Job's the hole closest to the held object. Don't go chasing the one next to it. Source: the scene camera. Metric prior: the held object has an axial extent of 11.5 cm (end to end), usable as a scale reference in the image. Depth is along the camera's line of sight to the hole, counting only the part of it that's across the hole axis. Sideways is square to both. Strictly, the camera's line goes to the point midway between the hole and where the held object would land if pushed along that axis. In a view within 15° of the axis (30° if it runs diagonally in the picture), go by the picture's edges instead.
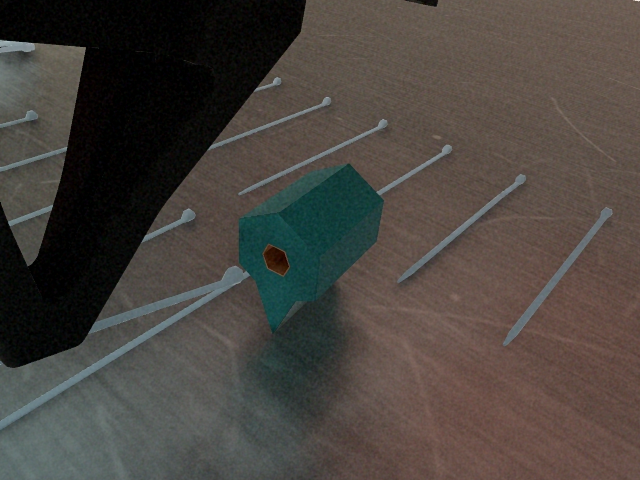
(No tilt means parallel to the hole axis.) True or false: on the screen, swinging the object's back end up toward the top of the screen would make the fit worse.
True
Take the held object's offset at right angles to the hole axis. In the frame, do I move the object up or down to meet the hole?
down
